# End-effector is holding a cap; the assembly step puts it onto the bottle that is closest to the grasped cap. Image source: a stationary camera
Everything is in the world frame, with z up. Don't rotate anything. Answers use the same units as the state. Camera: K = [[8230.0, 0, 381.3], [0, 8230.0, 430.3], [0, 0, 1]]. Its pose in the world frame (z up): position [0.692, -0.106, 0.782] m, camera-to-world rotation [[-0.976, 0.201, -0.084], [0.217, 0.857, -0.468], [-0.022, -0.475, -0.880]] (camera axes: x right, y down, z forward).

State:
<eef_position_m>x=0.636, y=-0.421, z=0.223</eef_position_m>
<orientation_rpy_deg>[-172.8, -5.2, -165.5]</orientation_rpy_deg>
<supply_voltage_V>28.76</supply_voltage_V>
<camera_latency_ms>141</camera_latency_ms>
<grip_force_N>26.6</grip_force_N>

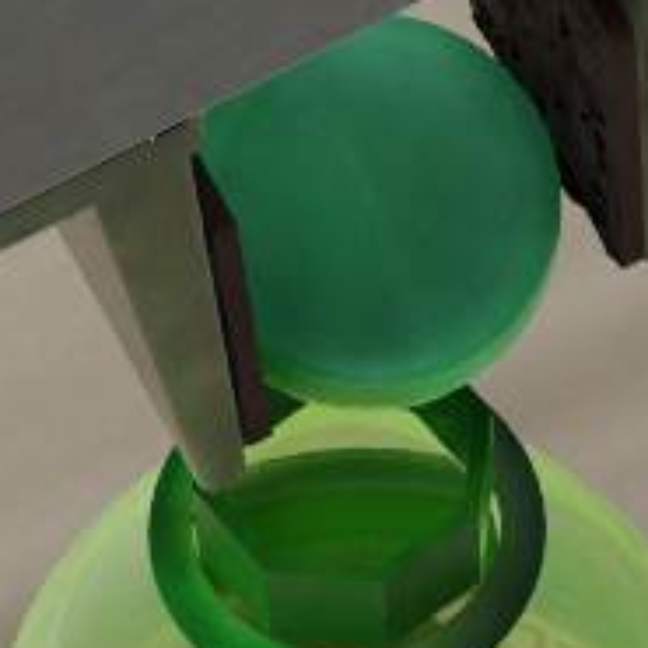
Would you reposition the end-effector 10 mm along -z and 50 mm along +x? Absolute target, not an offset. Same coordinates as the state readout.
x=0.686, y=-0.421, z=0.213
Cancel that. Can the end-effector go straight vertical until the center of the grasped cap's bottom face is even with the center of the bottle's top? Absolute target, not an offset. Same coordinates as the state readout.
x=0.636, y=-0.421, z=0.208
